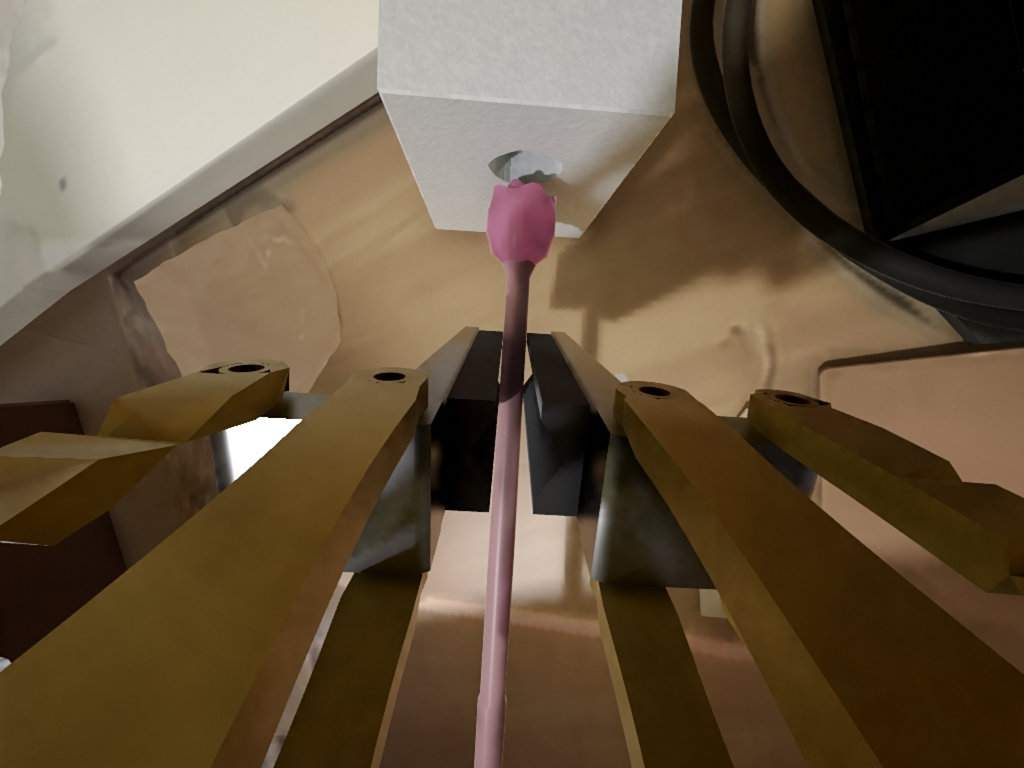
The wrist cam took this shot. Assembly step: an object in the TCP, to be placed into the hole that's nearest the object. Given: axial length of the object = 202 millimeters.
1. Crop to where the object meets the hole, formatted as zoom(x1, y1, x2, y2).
zoom(300, 130, 670, 500)
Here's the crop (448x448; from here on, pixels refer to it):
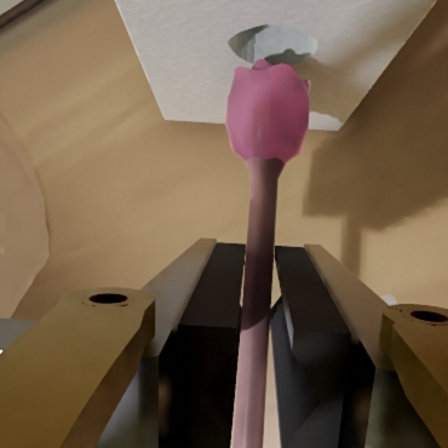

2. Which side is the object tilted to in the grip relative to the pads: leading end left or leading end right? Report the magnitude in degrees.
0°

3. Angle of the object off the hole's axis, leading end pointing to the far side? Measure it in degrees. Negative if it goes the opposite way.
0

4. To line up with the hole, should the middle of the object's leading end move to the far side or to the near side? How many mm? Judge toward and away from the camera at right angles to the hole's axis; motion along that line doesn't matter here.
3.2 mm to the near side

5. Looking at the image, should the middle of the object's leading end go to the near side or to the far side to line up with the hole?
Near side

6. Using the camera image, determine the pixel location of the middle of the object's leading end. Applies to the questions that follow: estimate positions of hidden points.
(271, 69)

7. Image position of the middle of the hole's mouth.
(273, 47)

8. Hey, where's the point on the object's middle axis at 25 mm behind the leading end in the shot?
(264, 174)

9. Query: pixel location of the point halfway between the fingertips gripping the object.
(257, 284)

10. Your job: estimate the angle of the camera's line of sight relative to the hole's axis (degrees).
66

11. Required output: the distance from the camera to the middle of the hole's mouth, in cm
13.4 cm

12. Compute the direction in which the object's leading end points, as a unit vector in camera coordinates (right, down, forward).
[0.06, -1.00, -0.06]

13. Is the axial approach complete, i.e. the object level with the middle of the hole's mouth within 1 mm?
No

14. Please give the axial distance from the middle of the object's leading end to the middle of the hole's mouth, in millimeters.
3.9

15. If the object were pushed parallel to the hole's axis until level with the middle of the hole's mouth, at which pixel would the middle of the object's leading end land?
(271, 53)

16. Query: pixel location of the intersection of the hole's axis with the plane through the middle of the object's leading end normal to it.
(272, 64)

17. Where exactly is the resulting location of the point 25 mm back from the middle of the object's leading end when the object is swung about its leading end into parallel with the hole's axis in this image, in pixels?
(266, 174)
